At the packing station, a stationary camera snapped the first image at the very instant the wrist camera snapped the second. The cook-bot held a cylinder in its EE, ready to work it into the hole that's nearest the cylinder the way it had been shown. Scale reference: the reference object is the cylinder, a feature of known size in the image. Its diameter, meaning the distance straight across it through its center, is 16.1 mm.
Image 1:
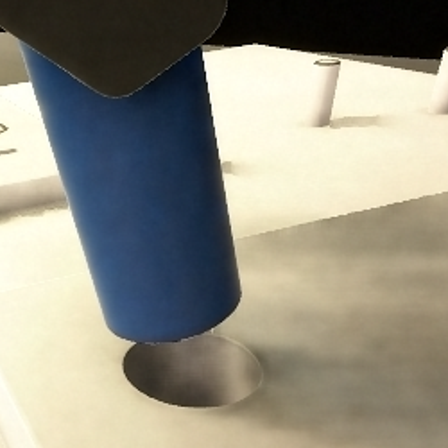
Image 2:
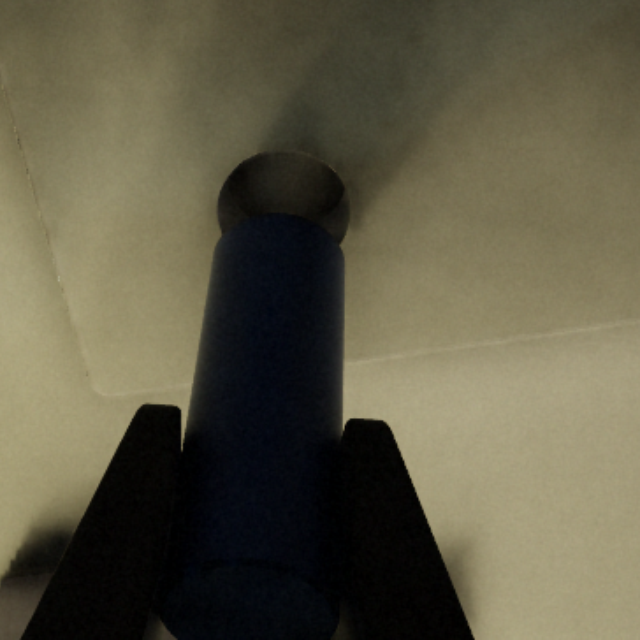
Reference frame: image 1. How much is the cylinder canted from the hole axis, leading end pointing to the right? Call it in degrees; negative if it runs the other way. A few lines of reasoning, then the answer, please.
Leading end at (170,306)
20 mm back along its center line: (133,148)
If it were straight, that would be at (181,137)
The difference has a component of 47.1 px to the left
At about 9.95 px/mm, that's 47.1 / 9.95 = 4.7 mm
Its rear end leans asin(4.7 / 20) = 14° that way, so its leading end points to the right
Answer: 14
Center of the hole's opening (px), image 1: (190,365)
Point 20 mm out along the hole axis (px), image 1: (203,218)
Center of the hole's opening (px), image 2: (283,212)
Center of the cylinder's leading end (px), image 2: (278,263)
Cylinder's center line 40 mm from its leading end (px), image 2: (255,533)
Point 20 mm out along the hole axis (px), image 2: (278,281)
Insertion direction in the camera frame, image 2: [0.02, -0.42, 0.91]
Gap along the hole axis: 9.0 mm
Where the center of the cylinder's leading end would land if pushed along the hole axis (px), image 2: (281,233)
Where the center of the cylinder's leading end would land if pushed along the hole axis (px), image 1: (166,366)
